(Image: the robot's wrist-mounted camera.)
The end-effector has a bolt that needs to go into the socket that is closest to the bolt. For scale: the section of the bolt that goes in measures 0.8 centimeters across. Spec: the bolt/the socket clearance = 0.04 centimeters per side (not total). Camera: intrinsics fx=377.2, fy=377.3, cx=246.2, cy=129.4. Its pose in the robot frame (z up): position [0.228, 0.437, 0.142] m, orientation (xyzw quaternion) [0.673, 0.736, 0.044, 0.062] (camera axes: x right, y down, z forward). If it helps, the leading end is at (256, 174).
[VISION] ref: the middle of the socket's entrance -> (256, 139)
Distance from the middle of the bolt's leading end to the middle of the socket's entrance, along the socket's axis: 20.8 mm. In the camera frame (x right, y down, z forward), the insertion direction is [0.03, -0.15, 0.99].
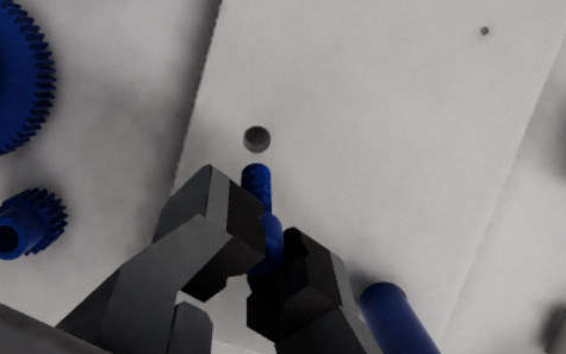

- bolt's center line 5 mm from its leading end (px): (255, 185)
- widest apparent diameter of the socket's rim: 27 px
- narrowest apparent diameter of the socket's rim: 26 px
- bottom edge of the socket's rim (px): (256, 153)
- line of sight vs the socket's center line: 10.0 deg
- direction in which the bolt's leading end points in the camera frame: [0.03, -0.52, 0.85]
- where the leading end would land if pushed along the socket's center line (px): (256, 157)
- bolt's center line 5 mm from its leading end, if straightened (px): (255, 179)

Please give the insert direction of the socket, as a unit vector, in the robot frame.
[0.00, 0.00, -1.00]

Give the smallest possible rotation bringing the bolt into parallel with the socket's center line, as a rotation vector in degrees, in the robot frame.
[2, -23, 0]

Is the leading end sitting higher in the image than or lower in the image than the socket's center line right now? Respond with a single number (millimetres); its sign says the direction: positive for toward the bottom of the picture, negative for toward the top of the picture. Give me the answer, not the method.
6

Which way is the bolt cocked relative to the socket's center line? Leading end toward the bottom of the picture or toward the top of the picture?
up

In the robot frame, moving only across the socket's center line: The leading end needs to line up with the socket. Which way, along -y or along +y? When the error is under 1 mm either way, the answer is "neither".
neither
